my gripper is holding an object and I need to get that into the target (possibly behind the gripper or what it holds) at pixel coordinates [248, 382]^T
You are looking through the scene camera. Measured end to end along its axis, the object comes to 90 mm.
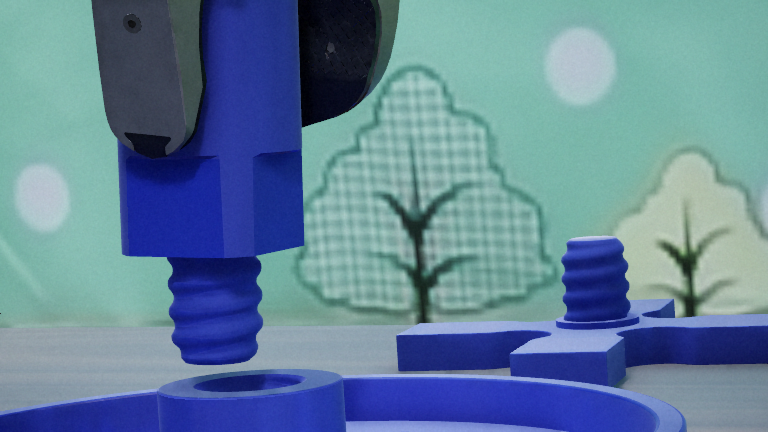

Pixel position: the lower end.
(218, 360)

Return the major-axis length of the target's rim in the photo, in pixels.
110

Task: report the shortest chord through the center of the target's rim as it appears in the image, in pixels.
16

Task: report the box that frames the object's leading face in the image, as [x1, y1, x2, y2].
[181, 355, 256, 366]

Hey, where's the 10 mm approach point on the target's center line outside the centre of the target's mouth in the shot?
(245, 340)

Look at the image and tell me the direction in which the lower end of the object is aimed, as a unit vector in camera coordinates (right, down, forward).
[0.03, 1.00, 0.08]

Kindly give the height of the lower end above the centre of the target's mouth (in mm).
5

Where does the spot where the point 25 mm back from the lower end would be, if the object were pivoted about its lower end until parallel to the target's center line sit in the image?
(211, 254)

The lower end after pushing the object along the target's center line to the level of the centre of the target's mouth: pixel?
(220, 382)

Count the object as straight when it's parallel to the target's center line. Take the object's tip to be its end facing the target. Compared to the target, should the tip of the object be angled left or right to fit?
Right.

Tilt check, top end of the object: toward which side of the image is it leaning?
Right

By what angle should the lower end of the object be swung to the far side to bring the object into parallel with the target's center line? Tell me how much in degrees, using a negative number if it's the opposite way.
0

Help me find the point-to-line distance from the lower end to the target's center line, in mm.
8

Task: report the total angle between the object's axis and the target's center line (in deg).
2
